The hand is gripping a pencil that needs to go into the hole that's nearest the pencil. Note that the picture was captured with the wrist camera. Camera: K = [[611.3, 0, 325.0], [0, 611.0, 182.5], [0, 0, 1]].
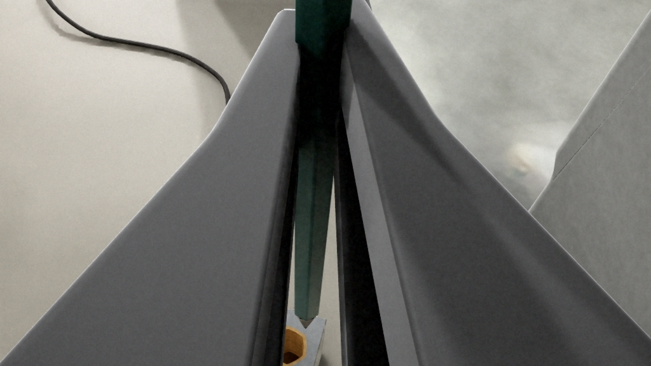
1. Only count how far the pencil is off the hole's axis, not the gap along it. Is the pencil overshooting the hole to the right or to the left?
right
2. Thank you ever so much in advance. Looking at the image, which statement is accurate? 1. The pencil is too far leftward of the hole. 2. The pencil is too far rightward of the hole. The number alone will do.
2
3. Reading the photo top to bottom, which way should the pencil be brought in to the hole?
Toward the top
